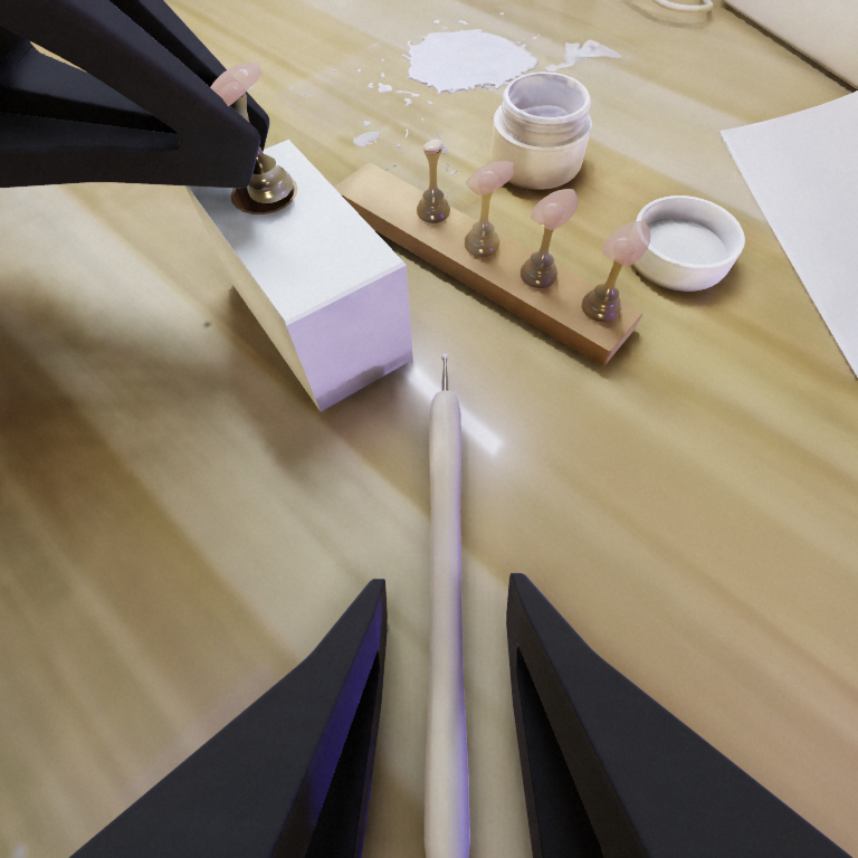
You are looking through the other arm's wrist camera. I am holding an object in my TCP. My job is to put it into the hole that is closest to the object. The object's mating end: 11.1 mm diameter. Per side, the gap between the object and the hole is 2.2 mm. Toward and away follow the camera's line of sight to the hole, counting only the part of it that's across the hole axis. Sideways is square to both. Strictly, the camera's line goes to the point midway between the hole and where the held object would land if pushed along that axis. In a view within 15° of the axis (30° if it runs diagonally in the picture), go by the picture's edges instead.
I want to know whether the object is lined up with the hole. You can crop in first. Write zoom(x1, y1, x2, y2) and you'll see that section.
zoom(170, 0, 440, 270)
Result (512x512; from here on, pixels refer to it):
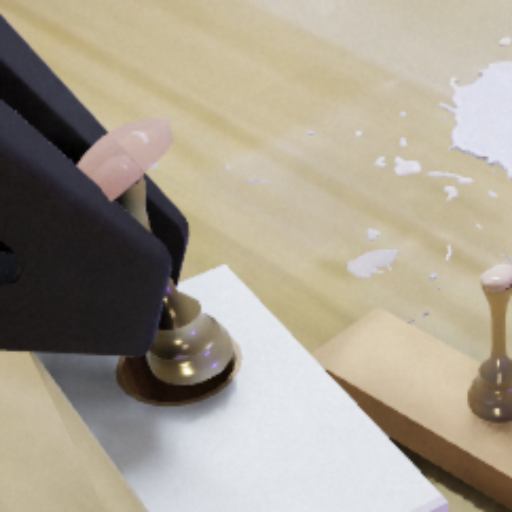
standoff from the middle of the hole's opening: 3.1 mm
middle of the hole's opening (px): [179, 363]
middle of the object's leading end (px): [193, 359]
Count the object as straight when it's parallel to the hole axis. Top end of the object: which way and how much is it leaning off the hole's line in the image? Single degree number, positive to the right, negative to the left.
-5°
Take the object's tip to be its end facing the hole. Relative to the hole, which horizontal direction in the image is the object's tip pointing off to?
Right
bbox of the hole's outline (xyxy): [122, 327, 235, 401]
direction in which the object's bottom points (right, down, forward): [0.11, 0.49, 0.87]
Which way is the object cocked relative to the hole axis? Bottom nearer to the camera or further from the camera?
nearer
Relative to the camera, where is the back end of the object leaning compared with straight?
Away from the camera
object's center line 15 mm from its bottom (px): [146, 247]
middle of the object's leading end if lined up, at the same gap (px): [172, 343]
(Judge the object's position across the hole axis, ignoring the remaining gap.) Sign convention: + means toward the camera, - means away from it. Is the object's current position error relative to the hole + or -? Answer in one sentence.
The error is +.
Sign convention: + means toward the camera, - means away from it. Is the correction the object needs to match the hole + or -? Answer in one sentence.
The correction is -.
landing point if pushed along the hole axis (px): [200, 379]
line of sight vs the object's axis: 58°
